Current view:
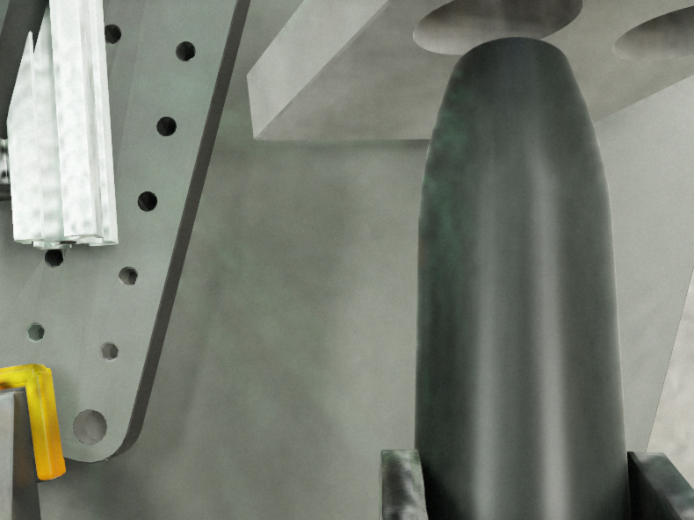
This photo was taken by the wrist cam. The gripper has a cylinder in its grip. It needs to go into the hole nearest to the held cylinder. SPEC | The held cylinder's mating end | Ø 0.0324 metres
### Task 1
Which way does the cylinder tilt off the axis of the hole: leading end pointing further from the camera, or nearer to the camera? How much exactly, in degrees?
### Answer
16 deg further
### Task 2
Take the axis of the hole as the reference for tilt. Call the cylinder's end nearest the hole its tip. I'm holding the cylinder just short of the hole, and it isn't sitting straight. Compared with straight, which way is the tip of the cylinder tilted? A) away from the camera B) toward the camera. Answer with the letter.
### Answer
A
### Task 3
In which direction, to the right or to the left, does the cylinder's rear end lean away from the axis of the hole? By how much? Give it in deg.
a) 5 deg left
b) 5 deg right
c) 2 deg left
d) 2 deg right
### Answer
a
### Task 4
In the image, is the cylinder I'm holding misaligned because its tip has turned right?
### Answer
Yes
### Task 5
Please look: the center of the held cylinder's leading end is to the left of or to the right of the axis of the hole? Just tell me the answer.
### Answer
Right
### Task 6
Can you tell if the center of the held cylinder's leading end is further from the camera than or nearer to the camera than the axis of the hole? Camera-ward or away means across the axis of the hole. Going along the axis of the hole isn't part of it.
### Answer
Further
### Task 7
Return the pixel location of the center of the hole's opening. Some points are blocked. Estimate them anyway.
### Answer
(496, 22)
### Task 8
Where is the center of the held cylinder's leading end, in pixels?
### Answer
(509, 68)
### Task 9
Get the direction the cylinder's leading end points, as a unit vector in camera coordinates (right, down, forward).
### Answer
[0.04, -0.95, 0.30]
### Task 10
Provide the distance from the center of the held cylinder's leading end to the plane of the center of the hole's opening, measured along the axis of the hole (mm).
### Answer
8.5
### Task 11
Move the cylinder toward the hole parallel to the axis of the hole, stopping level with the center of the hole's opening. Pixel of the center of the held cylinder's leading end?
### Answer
(504, 29)
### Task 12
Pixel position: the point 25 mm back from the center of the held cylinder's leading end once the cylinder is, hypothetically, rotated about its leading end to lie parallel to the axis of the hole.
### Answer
(523, 181)
